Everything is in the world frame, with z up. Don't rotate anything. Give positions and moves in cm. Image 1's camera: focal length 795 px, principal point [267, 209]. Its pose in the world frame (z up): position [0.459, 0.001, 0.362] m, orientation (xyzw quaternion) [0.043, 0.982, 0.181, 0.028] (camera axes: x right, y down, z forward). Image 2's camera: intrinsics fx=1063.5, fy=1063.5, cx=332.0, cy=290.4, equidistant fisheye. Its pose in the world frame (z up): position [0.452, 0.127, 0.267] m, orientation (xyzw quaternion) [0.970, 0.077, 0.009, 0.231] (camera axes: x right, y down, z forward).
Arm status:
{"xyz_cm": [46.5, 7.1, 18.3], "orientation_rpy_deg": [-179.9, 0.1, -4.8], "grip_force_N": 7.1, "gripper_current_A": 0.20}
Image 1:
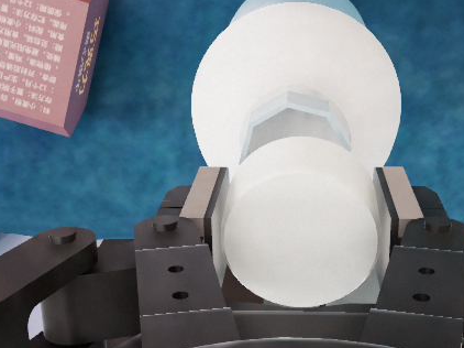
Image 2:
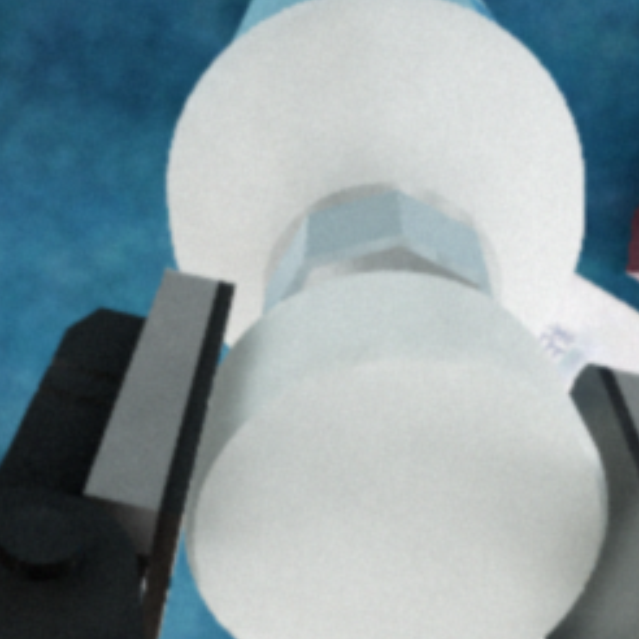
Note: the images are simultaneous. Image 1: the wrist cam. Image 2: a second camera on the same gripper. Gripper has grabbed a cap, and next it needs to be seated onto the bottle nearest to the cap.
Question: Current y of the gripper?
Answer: 7.1 cm
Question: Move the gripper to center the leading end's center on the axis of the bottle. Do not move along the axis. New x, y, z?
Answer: [46.6, 6.7, 18.3]
